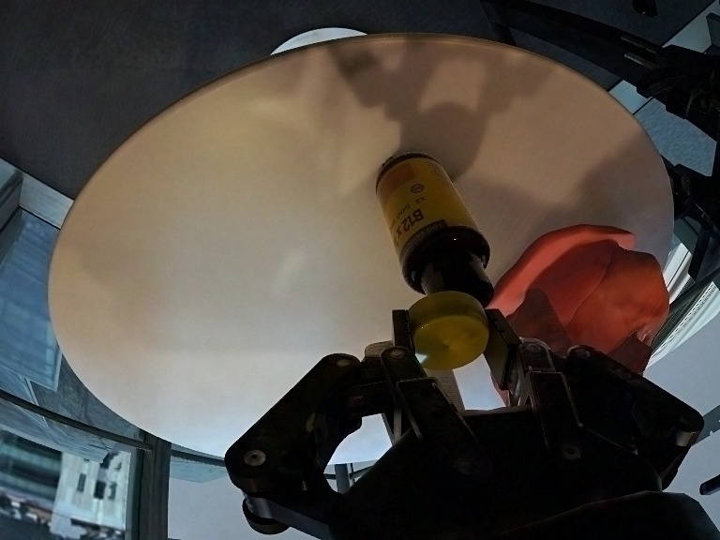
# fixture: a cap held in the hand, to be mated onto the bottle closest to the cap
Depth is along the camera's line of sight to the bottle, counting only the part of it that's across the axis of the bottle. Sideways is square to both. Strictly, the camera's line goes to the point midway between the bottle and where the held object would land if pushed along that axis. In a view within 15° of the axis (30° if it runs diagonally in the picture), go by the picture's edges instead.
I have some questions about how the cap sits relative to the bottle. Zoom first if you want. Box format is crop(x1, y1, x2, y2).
crop(360, 200, 530, 370)
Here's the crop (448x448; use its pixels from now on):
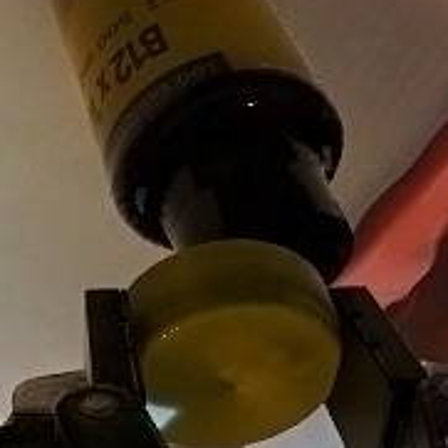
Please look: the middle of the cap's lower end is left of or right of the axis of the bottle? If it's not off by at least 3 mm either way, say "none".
left
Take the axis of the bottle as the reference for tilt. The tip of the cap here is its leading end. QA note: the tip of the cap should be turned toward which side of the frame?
Left
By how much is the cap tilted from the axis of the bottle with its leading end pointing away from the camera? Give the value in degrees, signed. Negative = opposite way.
+13
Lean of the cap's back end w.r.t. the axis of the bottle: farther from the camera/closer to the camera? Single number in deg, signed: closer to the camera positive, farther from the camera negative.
+13
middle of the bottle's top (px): [274, 270]
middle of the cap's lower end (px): [221, 323]
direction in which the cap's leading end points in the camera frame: [0.02, -0.60, 0.80]
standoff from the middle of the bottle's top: 7.9 mm
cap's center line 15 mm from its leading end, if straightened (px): [245, 393]
